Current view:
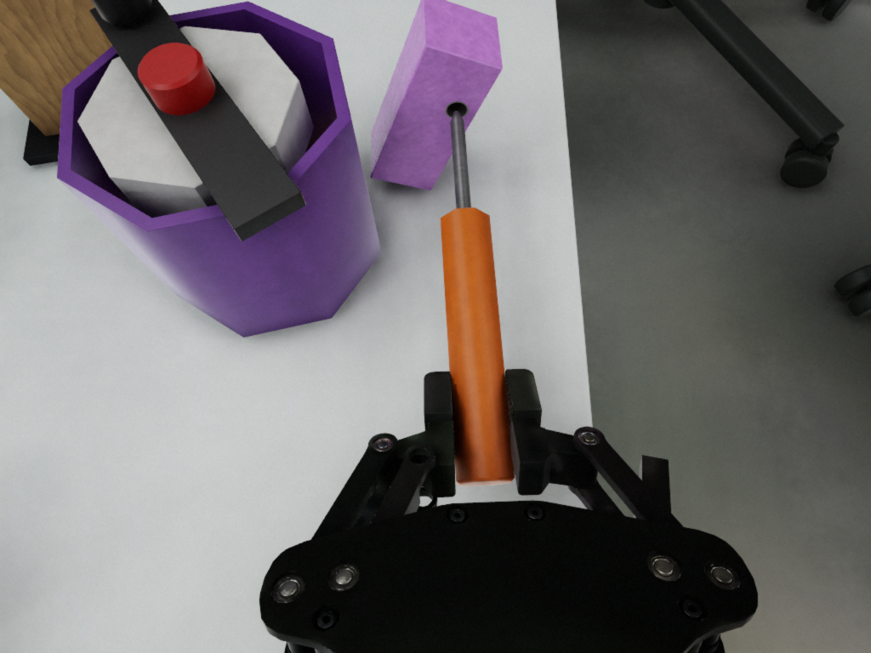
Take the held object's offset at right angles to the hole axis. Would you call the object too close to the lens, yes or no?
Yes
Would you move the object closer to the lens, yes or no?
No
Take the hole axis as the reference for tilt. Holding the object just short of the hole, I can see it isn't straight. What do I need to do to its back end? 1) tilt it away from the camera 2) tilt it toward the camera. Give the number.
2
